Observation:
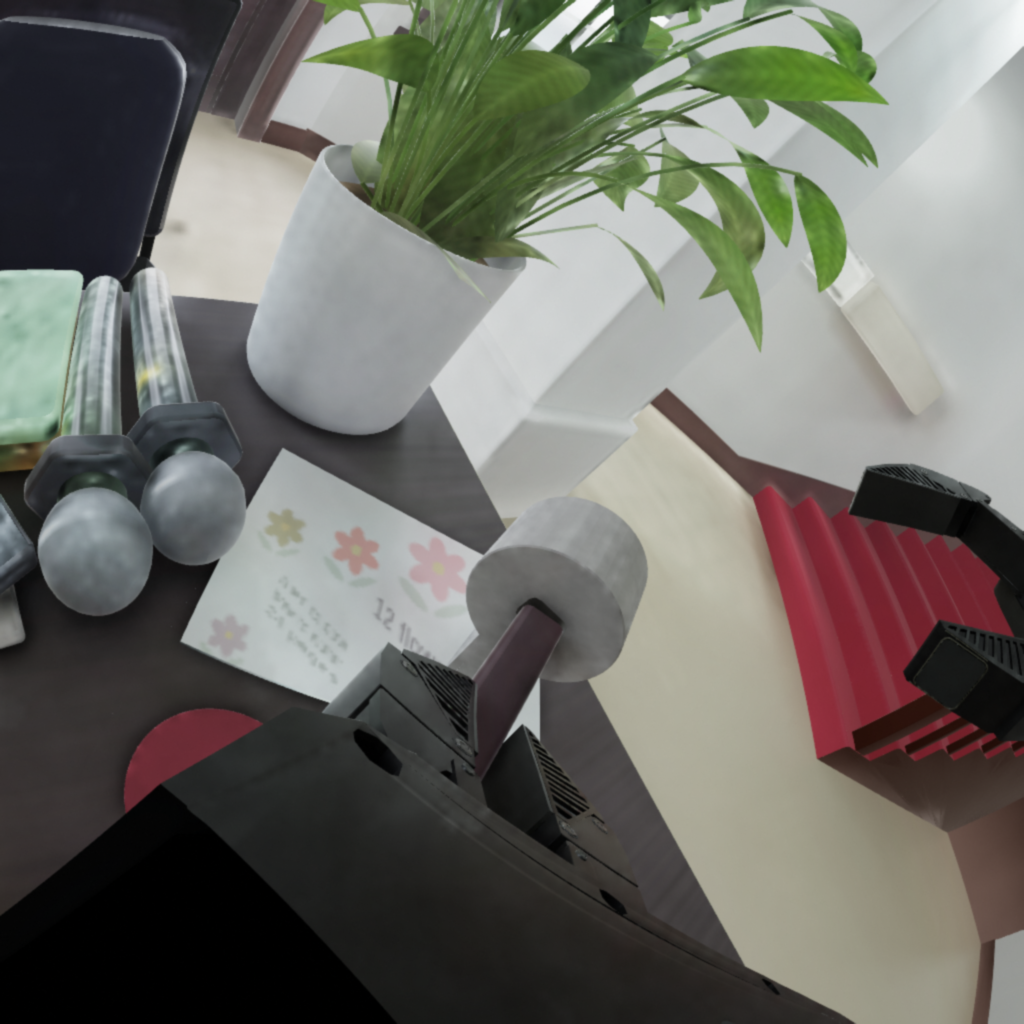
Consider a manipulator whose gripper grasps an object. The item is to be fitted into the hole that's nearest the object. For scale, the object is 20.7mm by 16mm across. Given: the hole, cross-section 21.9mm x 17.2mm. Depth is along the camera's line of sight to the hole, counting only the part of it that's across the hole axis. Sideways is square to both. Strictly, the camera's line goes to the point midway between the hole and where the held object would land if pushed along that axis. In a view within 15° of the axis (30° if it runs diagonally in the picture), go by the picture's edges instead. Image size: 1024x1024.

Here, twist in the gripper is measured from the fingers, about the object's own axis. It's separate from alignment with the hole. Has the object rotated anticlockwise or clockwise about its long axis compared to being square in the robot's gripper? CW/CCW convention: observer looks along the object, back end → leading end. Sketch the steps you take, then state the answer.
Across its leading end, its midline runs from (518, 613) to (556, 640)
Square in the fingers, that would run from (520, 611) to (554, 642)
So it's rolled about 9° anticlockwise
=> anticlockwise

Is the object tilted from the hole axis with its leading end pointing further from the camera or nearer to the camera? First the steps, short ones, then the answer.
If it were straight, the object would be seen about 45° from end-on
It's seen about 38° from end-on
Its back end leans 45 - 38 = 7° nearer to the camera, so its leading end points further from the camera
=> further

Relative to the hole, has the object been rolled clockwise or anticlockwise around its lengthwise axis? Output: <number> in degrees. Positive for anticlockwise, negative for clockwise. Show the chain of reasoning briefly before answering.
Across its leading end, its midline runs from (518, 613) to (556, 640)
Matched to the hole, that would run from (520, 610) to (553, 643)
So it's rolled about 11° anticlockwise
=> +11
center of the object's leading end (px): (537, 627)
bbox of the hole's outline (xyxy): [515, 597, 567, 641]
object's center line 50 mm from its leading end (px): (493, 698)
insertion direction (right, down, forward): [0.41, -0.43, 0.80]
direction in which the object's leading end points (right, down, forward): [0.36, -0.34, 0.87]
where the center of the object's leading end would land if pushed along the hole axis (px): (542, 619)
